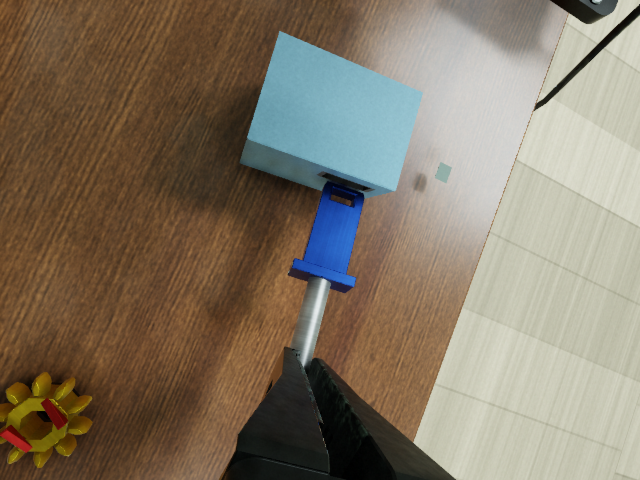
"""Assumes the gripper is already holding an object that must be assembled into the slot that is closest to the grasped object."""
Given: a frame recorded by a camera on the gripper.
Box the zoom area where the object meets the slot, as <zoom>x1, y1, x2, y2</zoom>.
<zoom>230, 150, 440, 360</zoom>
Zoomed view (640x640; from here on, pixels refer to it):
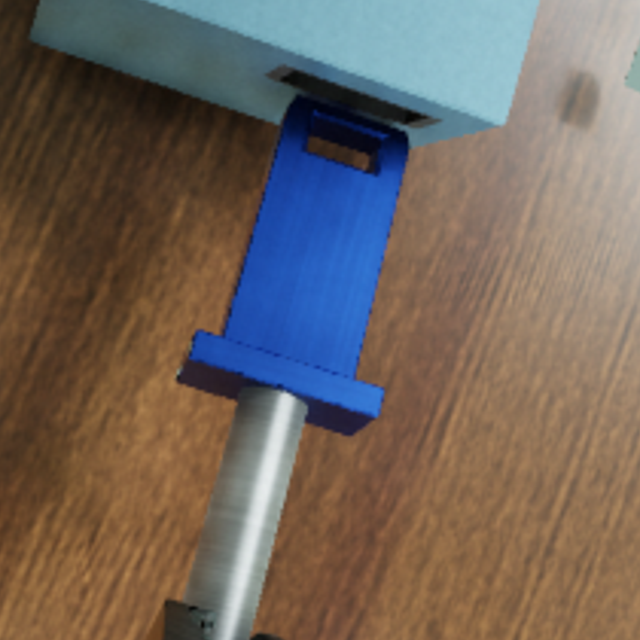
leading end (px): (347, 120)
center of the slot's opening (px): (352, 98)
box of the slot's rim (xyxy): [277, 70, 429, 124]
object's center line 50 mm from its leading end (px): (268, 418)
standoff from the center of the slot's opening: 2.2 mm
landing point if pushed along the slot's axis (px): (351, 107)
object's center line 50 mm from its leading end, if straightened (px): (259, 426)

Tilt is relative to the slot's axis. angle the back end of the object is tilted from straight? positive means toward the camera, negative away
+18°

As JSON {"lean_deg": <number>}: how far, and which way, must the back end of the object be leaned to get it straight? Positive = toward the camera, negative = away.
{"lean_deg": -18}

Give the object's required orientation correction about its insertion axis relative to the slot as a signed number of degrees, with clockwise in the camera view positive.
7°

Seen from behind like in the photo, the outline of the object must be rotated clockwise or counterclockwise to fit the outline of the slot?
clockwise

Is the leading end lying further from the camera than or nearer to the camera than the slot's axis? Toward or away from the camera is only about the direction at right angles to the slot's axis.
further

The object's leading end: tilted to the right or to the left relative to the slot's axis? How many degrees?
left, 1°
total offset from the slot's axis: 6.9 mm
